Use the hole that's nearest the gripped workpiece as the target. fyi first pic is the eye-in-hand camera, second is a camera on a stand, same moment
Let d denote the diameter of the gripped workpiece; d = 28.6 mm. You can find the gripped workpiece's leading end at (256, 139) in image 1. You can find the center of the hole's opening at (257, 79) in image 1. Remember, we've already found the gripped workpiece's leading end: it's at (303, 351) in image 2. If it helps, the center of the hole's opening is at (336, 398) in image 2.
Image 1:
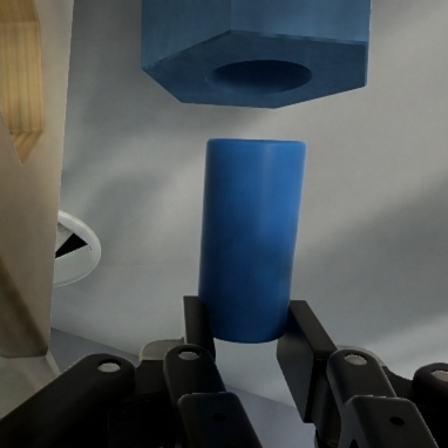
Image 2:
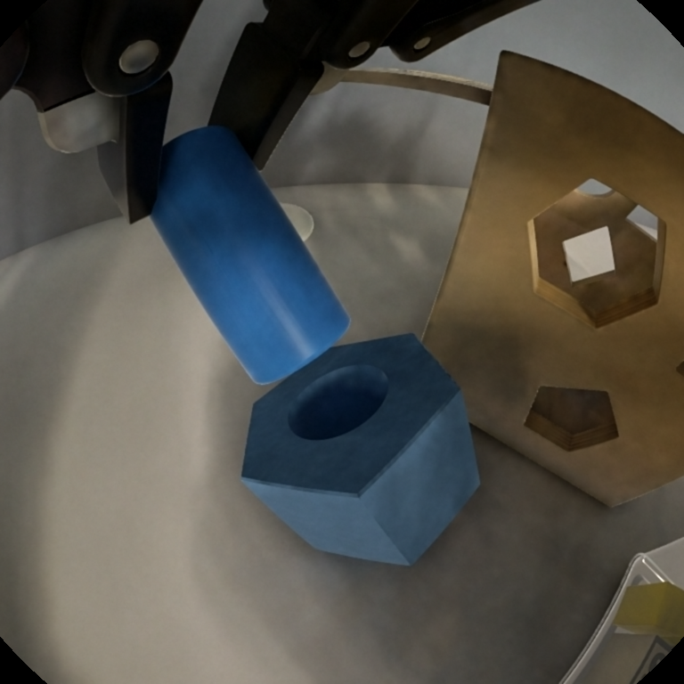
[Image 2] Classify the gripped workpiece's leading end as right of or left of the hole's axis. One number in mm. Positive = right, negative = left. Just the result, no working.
-2

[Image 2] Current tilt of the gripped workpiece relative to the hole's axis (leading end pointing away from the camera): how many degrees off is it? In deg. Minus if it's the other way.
-11

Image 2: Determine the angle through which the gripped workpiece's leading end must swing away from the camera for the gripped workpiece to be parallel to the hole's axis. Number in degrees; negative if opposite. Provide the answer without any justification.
11

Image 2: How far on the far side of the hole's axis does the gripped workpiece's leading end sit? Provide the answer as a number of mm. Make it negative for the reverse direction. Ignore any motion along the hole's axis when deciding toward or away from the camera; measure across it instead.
2

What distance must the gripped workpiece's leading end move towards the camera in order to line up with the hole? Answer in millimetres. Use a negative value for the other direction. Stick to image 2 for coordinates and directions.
2

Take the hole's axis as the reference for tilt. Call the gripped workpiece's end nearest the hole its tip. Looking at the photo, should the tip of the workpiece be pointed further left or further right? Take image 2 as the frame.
It should be pointed further left.

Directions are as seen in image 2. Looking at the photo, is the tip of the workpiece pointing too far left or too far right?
It's pointing too far right.

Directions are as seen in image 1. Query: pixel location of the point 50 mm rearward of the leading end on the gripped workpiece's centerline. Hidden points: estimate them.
(242, 305)

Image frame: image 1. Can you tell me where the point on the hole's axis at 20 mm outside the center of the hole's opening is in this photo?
(255, 152)

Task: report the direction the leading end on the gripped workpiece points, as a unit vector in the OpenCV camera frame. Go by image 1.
[0.03, -0.95, -0.31]

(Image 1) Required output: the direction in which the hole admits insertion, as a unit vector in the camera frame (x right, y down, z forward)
[0.02, -0.99, -0.11]

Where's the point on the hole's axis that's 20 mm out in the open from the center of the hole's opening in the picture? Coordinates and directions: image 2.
(302, 336)

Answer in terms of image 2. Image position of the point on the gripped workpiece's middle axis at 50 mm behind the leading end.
(197, 184)

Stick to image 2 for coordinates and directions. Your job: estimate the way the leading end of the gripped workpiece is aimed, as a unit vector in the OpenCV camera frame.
[0.51, 0.82, 0.25]

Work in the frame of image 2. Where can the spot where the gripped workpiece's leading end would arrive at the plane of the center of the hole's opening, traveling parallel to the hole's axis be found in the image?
(329, 398)

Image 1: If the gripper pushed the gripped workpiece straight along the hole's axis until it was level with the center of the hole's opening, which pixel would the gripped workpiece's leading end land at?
(258, 81)
